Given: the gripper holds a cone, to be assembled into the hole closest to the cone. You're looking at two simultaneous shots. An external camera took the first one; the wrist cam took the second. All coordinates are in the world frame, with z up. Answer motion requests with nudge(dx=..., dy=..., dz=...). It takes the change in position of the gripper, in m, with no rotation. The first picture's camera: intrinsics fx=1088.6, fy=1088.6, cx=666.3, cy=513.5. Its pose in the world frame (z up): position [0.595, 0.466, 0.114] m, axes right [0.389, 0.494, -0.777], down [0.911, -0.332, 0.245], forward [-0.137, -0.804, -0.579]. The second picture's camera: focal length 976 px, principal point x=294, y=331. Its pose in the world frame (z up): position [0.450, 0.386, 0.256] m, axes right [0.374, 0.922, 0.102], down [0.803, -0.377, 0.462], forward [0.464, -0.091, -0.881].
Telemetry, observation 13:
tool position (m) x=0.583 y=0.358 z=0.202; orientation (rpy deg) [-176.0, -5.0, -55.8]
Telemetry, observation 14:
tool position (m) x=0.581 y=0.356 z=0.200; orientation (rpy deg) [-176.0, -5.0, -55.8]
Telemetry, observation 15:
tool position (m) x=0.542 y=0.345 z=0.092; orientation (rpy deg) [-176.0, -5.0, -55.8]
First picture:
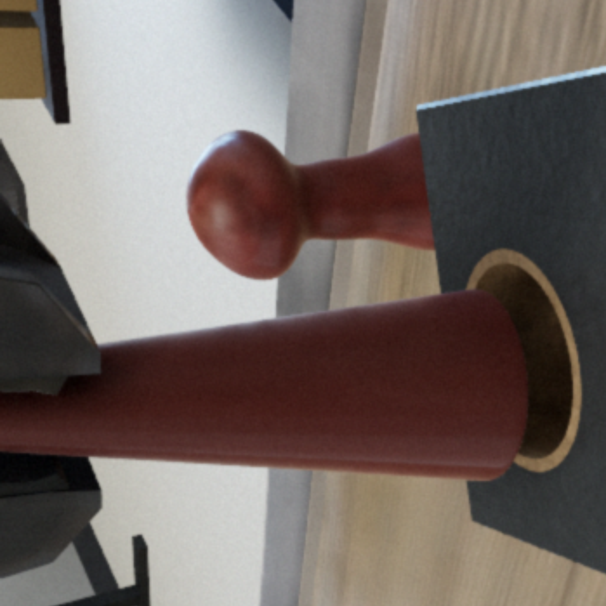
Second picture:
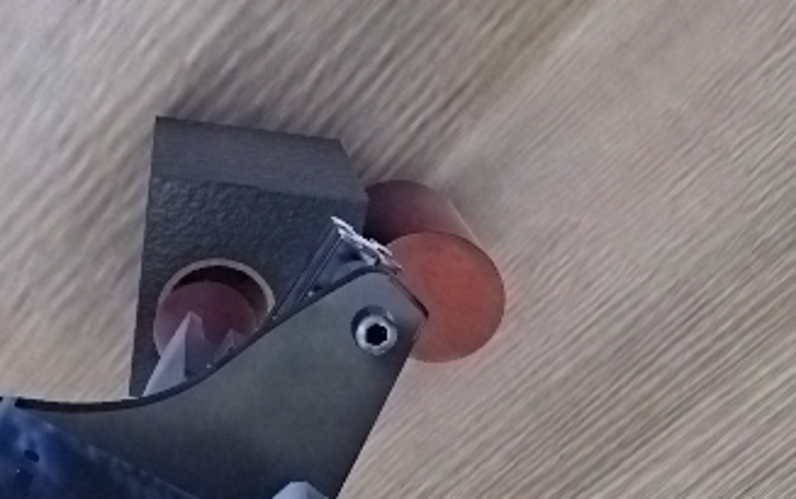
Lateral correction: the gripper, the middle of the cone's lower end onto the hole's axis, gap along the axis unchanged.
nudge(dx=-0.001, dy=0.004, dz=0.000)

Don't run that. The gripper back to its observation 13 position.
nudge(dx=0.041, dy=0.013, dz=0.110)

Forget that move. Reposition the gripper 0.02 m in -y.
nudge(dx=0.000, dy=-0.020, dz=0.000)
